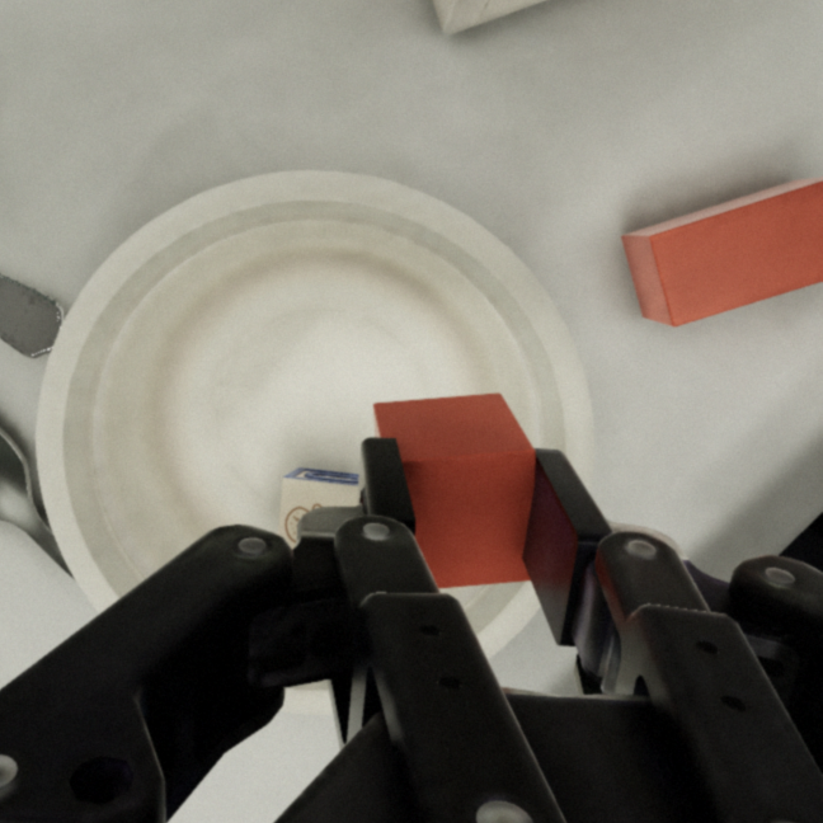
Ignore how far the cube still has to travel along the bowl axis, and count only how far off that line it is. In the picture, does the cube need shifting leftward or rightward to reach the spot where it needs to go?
It needs shifting leftward.

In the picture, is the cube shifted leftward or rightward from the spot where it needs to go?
It's shifted rightward.

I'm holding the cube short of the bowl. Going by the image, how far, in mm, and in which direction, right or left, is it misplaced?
31.9 mm, right

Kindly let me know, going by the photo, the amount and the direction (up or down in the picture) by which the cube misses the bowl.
Up, 10.7 mm

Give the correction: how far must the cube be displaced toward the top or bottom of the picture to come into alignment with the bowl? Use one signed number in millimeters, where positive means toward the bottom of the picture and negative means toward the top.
+10.7 mm

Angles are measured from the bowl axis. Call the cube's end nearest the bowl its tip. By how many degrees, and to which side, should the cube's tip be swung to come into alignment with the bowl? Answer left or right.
5 degrees, right

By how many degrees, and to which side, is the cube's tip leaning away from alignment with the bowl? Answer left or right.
5 degrees, left

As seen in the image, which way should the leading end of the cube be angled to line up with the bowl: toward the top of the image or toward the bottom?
bottom

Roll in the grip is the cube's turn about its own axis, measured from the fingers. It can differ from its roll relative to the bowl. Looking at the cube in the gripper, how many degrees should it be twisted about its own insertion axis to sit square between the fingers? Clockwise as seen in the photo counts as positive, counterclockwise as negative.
8°

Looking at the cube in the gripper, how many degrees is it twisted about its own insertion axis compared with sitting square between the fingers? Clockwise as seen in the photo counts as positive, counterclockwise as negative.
-8°

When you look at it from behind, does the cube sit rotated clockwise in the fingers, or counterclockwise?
counterclockwise
